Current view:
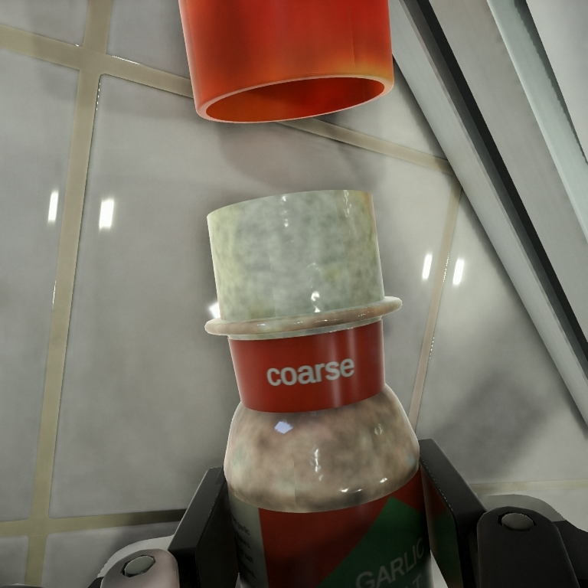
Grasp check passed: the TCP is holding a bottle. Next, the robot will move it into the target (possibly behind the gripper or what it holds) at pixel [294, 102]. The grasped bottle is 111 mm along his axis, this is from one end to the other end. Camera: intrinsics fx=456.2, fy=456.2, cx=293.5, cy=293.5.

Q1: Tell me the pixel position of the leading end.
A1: (289, 208)
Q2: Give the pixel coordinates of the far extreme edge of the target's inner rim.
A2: (295, 118)
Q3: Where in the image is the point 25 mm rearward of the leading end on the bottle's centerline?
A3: (303, 316)
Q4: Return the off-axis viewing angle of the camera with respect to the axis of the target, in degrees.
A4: 79
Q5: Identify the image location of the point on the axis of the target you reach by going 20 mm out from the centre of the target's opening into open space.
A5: (305, 195)
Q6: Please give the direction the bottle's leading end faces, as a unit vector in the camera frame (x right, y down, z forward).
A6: [-0.13, -0.99, -0.03]
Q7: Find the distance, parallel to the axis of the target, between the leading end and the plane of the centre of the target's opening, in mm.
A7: 23 mm
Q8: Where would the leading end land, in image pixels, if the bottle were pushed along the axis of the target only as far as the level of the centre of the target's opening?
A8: (276, 105)
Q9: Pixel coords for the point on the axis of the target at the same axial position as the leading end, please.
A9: (307, 206)
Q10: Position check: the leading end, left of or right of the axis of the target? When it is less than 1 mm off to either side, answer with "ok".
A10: left
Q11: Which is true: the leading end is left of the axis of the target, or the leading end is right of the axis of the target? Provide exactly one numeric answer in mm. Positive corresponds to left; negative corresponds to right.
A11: 4
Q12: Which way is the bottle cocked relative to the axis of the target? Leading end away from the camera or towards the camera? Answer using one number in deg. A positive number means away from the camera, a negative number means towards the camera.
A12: 10
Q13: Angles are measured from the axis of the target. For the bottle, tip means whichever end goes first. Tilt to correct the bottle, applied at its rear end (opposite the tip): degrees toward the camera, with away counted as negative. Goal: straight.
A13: -10°
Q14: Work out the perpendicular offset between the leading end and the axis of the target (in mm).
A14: 4
